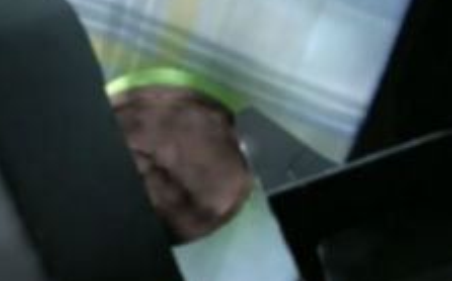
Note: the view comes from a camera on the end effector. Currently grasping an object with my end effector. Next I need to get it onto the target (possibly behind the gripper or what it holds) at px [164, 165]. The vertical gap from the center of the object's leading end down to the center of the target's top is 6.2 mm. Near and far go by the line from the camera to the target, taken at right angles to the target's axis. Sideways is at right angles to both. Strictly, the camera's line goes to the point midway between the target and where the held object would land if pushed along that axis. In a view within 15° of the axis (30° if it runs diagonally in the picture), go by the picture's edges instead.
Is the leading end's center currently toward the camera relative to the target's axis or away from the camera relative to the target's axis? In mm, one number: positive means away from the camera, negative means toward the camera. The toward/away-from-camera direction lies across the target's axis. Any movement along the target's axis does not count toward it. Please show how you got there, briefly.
Leading end at (157, 163), target at (164, 165)
Gap along the axis ≈ 6.2 mm
Pushed straight on, it lands at (162, 149)
Its miss has a component of 13.4 px toward the camera
Scale that way ≈ 3.63 px/mm
Offset = 13.4 / 3.63 = 3.7 mm
=> -3.7
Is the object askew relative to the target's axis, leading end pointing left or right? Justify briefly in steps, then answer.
Leading end at (157, 163)
10 mm back along its center line: (156, 186)
If it were straight, that would be at (147, 185)
The difference has a component of 8.6 px right
At about 4.65 px/mm, that's 8.6 / 4.65 = 1.8 mm
Its back end leans asin(1.8 / 10) = 10° that way, so its leading end points left
=> left
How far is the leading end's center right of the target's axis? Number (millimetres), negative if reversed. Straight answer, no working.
-1.7
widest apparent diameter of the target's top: 185 px
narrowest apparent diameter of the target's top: 156 px
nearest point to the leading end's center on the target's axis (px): (158, 178)
